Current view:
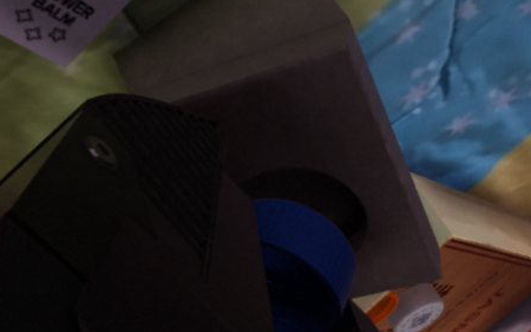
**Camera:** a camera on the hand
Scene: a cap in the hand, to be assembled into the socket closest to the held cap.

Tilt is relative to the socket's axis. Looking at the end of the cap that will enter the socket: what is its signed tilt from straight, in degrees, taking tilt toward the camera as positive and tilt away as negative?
6.8°

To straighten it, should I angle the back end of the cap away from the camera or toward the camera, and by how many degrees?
Toward the camera, 6.8 degrees

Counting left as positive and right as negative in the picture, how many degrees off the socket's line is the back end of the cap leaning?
14.4°

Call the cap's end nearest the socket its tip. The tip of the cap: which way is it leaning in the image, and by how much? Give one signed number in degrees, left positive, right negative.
-14.4°

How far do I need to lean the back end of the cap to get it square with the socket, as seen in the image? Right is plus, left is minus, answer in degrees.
14.4°

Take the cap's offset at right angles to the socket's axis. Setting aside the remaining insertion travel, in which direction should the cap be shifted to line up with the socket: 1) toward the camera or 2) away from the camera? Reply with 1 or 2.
2
